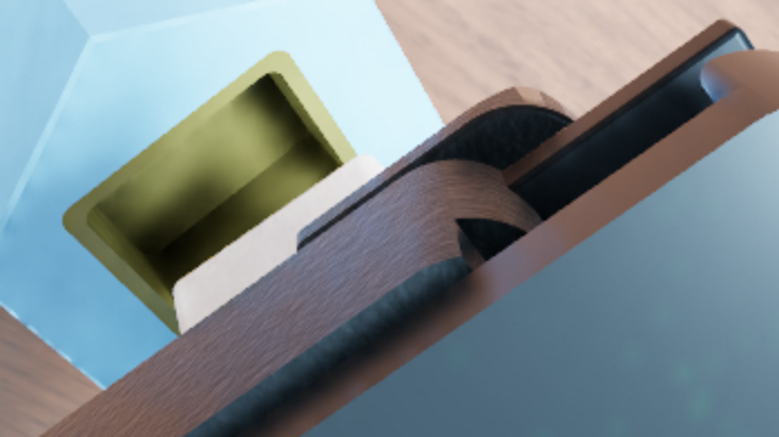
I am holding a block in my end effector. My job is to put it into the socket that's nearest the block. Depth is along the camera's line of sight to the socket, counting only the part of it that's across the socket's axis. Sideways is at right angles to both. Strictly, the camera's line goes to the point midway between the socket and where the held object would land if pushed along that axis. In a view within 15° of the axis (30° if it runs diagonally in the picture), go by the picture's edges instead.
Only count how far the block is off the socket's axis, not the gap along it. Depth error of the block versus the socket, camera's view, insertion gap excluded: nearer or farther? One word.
farther
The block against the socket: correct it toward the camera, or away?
toward the camera
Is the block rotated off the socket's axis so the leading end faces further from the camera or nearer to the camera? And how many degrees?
13° further
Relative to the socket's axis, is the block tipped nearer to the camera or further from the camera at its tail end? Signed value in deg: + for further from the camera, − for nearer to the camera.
-13
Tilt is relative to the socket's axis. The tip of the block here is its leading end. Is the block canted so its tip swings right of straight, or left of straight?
Right
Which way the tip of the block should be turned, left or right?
It should be turned to the left.
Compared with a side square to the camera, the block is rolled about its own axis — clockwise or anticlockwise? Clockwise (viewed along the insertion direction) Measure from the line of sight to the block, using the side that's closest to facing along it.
Anticlockwise
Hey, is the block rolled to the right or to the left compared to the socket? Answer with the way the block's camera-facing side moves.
Left
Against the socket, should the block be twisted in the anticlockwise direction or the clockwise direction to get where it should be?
clockwise
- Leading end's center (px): x=334, y=289
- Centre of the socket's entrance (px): x=235, y=208
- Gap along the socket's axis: 20.1 mm
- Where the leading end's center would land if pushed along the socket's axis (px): x=264, y=200
